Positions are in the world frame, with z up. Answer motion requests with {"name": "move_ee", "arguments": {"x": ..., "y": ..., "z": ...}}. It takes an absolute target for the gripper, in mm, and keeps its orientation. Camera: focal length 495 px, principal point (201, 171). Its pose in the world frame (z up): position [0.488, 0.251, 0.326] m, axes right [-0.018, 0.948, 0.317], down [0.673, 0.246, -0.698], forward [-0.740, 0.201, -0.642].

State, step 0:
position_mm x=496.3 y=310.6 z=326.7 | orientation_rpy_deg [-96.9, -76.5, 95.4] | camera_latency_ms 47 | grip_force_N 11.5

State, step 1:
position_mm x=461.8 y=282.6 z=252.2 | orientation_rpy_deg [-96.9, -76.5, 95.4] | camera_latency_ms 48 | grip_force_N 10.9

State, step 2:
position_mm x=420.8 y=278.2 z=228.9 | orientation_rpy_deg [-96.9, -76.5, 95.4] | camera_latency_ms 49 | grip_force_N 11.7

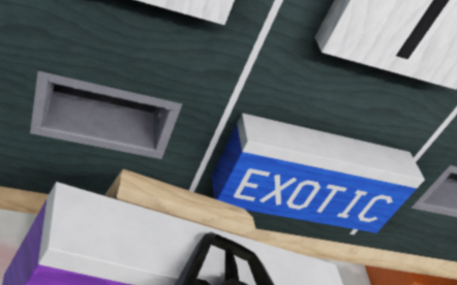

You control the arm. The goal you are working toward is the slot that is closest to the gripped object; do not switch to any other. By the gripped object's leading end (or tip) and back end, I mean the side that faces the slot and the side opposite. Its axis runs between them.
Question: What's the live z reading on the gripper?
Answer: 228.9 mm
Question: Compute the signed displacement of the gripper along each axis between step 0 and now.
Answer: x=-75.5 y=-32.4 z=-97.8
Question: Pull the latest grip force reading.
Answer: 11.7 N
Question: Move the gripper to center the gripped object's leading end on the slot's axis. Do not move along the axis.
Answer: {"name": "move_ee", "arguments": {"x": 422.3, "y": 259.2, "z": 211.1}}
